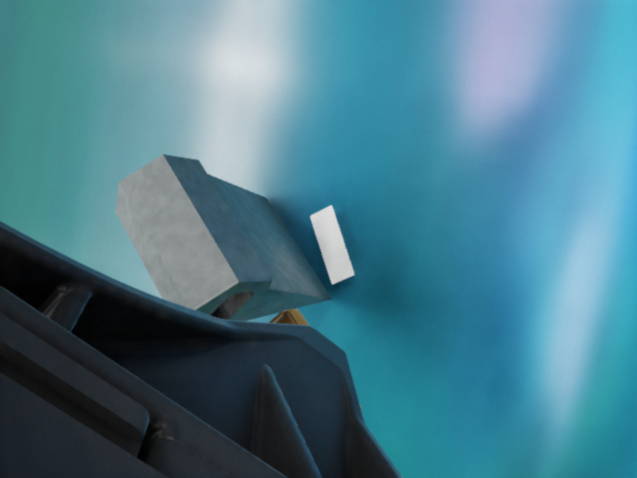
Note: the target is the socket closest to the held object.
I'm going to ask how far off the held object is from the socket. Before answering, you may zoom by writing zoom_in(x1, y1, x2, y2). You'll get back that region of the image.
zoom_in(160, 220, 370, 430)
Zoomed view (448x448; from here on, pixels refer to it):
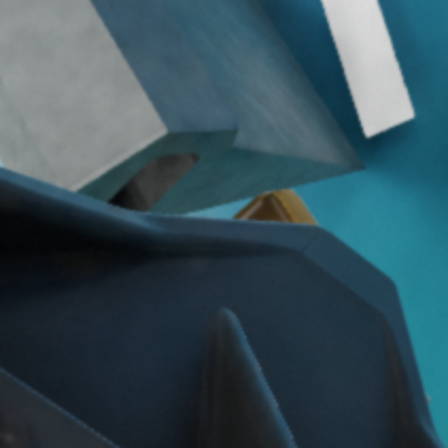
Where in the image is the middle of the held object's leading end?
(249, 210)
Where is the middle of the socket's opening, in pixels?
(145, 189)
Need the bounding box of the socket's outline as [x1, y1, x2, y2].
[83, 152, 207, 226]
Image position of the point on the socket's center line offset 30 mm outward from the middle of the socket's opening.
(284, 427)
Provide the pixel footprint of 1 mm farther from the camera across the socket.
3.2
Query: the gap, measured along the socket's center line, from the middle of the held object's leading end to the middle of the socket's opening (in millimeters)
7.5
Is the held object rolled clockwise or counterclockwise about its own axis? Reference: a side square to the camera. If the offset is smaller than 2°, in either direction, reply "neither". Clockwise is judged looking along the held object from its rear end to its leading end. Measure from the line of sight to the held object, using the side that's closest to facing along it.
counterclockwise
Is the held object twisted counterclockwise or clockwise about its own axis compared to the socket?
clockwise
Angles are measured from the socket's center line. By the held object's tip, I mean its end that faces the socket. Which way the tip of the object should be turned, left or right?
It should be turned to the right.
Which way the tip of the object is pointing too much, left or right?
It points too much to the left.
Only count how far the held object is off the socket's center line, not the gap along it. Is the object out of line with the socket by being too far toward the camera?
No
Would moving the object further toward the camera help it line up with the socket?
Yes
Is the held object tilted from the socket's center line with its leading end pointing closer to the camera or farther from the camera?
closer
